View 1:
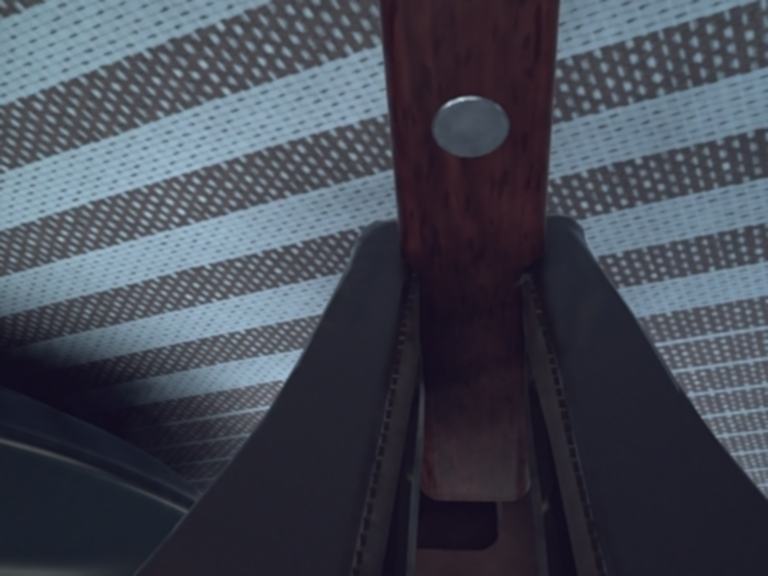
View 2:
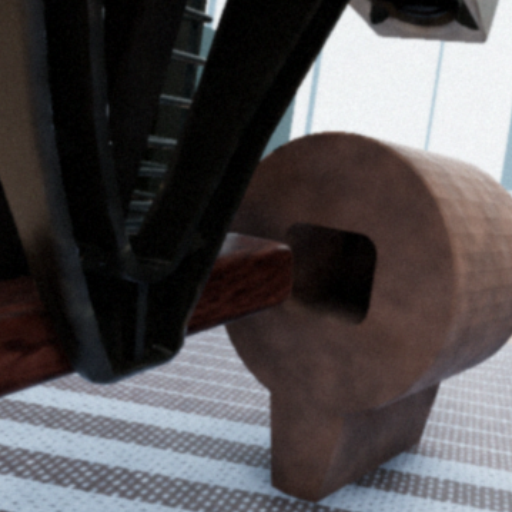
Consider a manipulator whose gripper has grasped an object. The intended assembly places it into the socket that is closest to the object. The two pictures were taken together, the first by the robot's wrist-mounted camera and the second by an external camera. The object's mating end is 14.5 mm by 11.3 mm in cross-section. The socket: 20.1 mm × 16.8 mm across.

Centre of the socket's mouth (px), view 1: [432, 491]
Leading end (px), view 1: [474, 470]
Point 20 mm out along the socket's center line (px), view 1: [425, 438]
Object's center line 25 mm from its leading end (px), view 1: [473, 362]
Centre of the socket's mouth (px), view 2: [325, 273]
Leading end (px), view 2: [263, 266]
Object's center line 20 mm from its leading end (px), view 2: [178, 289]
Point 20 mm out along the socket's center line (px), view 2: [256, 279]
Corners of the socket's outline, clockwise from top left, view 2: [286, 218], [379, 237], [365, 331], [273, 306]
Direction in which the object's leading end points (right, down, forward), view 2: [0.43, -0.13, 0.89]
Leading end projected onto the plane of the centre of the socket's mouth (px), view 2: [298, 264]
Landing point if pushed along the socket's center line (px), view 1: [474, 495]
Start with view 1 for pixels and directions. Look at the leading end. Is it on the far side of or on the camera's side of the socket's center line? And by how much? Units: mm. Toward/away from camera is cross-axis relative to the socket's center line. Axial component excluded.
0.9 mm to the camera's side
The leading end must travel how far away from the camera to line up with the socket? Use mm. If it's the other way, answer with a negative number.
0.9
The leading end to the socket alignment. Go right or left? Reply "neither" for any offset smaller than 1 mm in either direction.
Left
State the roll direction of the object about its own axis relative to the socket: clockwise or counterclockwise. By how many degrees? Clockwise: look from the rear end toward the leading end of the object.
1° counterclockwise
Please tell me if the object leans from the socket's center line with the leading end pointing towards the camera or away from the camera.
Towards
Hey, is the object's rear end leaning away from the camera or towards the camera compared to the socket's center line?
Away
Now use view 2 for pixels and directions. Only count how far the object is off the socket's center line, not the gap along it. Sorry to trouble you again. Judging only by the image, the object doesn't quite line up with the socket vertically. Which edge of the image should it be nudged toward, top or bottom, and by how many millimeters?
Bottom, 2.0 mm
